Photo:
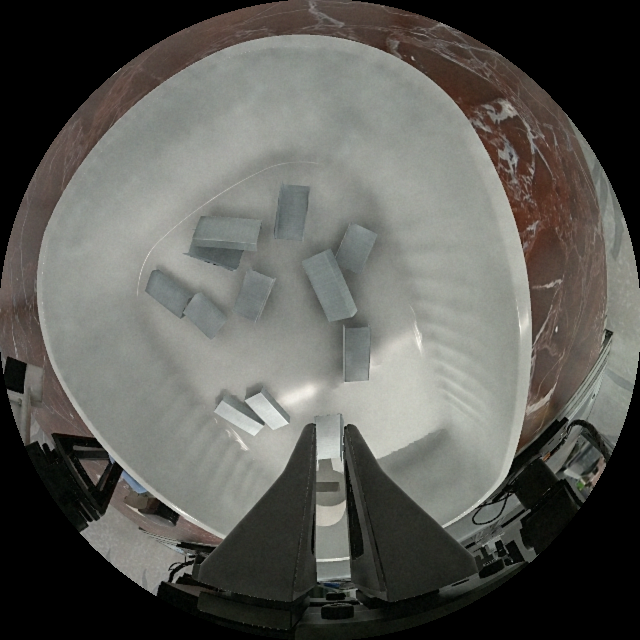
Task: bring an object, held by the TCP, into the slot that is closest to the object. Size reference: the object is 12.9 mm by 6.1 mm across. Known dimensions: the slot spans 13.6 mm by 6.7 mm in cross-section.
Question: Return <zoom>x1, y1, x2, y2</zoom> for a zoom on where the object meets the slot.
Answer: <zoom>260, 400, 370, 510</zoom>
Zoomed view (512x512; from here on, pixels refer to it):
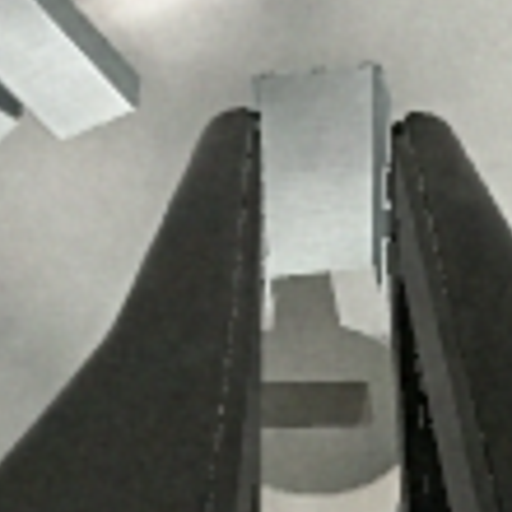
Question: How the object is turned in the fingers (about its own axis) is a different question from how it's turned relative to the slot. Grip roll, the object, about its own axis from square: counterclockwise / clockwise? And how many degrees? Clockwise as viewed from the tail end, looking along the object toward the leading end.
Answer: Counterclockwise, 6 deg
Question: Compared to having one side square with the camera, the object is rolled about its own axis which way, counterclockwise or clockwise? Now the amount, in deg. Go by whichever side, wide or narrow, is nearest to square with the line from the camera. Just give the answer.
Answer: Counterclockwise, 7 deg
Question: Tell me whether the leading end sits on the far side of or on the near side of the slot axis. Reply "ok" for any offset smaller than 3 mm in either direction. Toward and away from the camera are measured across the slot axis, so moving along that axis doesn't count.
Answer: Far side
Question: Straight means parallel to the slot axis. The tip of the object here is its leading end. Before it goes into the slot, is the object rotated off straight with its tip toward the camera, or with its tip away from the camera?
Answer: It's rotated with its tip toward the camera.
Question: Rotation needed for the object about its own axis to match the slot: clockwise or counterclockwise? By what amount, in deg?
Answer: Clockwise, 4 deg
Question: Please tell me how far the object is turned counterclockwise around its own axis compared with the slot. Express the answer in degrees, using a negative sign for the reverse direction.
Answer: +4
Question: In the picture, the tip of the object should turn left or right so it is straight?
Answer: left
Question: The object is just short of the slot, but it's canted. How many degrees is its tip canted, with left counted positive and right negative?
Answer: -6°
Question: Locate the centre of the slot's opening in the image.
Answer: (313, 404)
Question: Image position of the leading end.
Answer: (323, 288)
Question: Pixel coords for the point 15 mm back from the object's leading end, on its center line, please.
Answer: (321, 194)
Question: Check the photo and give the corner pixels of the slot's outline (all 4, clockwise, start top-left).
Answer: (253, 381), (368, 380), (374, 425), (254, 427)
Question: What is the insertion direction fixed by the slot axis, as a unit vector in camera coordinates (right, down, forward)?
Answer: [-0.05, 0.96, 0.28]
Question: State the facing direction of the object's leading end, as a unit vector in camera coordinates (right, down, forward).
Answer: [0.04, 0.98, 0.20]
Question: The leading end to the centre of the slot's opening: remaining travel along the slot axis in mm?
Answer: 15.8 mm
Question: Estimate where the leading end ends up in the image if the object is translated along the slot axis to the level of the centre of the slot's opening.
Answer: (313, 360)
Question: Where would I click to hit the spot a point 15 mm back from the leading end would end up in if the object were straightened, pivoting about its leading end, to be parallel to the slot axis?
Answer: (334, 203)
